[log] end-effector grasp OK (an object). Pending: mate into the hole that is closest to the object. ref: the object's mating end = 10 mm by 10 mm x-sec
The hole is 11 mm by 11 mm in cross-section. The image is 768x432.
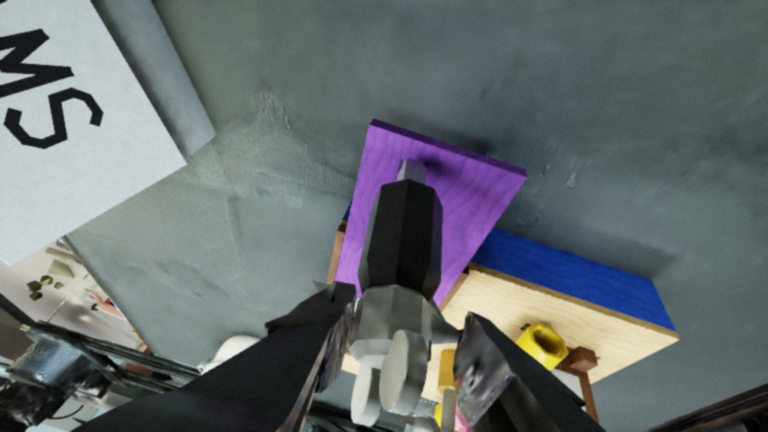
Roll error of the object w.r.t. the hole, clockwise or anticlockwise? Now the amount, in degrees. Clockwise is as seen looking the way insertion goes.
Clockwise, 8 deg

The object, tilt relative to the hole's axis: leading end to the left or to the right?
Left

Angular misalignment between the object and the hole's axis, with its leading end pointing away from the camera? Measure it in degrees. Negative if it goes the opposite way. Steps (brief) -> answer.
Leading end at [412, 165]
50 mm back along its center line: [400, 257]
If it were straight, that would be at [389, 245]
The difference has a component of 10.2 px further from the camera
At about 1.92 px/mm, that's 10.2 / 1.92 = 5.3 mm
Its rear end leans asin(5.3 / 50) = 6° that way, so its leading end points nearer to the camera
So: -6

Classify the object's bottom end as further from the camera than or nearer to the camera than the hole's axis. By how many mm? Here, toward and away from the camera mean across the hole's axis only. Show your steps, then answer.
Leading end at [412, 165], hole at [410, 174]
Gap along the axis ≈ 3.9 mm
Pushed straight in, it lands at [413, 161]
Its miss has a component of 13.3 px nearer to the camera
Scale that way ≈ 1.8 px/mm
Offset = 13.3 / 1.8 = 7.4 mm
So: Nearer, 7.4 mm

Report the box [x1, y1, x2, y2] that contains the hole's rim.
[395, 160, 426, 187]

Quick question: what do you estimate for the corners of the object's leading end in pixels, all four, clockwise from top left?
[407, 156], [424, 162], [416, 175], [400, 168]

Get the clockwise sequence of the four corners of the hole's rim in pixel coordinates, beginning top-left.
[402, 160], [426, 168], [418, 187], [395, 179]

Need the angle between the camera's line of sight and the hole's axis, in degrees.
35 deg

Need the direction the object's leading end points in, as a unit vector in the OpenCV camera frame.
[0.14, -0.75, 0.65]

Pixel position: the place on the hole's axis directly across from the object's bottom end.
[409, 178]

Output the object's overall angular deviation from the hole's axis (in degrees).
9 deg
